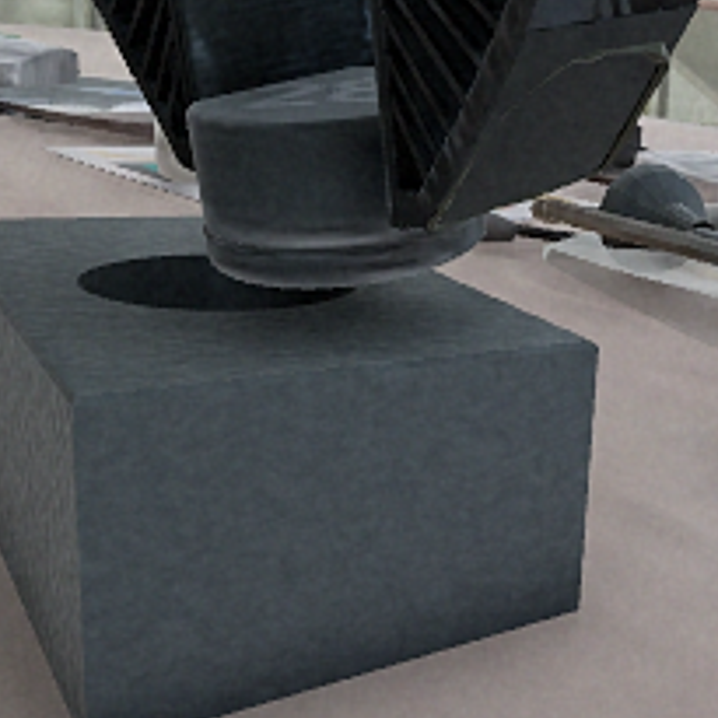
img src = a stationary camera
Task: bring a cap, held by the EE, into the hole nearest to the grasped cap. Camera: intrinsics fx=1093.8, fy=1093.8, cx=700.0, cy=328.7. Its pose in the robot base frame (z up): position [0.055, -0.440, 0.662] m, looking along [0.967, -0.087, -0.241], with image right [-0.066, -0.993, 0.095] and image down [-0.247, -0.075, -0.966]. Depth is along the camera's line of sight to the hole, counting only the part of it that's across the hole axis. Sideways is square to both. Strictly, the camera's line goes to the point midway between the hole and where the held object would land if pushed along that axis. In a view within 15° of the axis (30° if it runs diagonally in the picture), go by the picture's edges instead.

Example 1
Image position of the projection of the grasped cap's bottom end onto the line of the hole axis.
[223, 212]

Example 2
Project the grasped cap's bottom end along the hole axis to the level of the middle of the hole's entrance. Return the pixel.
[351, 311]

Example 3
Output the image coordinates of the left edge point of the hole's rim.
[78, 276]

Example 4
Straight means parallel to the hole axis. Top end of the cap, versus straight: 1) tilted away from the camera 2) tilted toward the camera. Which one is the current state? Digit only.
2

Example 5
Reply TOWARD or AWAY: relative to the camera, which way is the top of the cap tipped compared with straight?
TOWARD

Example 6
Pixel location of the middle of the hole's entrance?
[224, 279]

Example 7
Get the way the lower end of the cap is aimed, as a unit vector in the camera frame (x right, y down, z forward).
[0.01, 0.91, 0.42]

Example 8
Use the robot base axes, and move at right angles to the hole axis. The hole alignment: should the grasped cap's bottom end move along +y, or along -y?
+y

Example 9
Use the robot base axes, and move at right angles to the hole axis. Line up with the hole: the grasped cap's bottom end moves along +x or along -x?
+x

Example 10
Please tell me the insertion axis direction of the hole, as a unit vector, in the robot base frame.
[0.00, 0.00, -1.00]

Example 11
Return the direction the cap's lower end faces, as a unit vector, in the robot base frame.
[0.18, -0.11, -0.98]

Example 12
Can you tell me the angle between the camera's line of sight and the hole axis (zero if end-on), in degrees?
77°

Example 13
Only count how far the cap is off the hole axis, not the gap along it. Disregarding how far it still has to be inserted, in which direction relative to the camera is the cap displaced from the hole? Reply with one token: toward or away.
toward

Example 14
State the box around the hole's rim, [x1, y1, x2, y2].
[76, 253, 359, 310]

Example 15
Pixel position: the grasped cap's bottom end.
[352, 240]

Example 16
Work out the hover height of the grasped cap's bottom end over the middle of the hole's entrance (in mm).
8.5 mm
